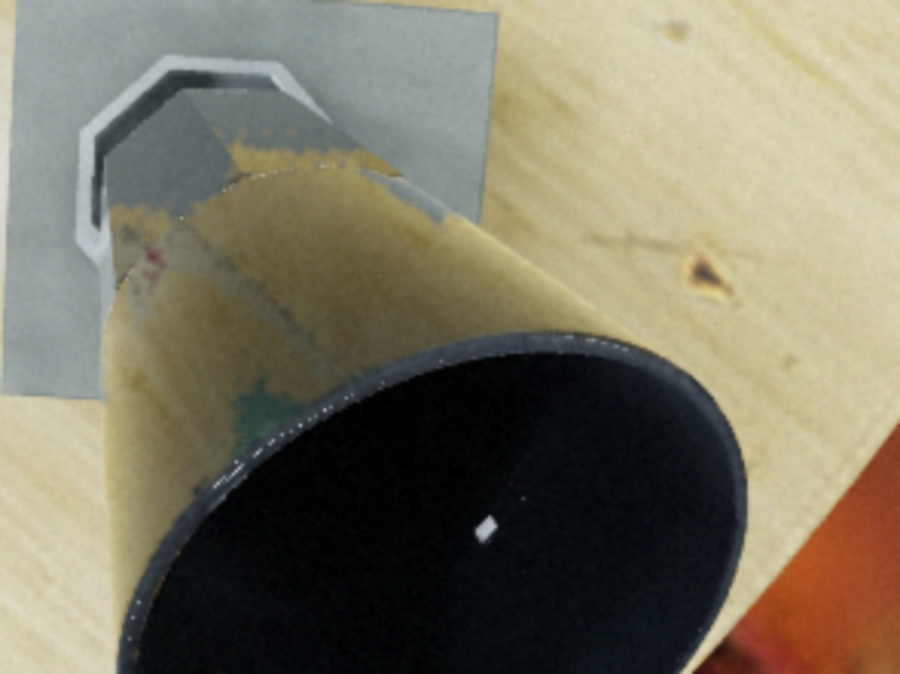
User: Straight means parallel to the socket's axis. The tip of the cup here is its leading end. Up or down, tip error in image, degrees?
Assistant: Up 11.7°
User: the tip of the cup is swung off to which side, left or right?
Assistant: left
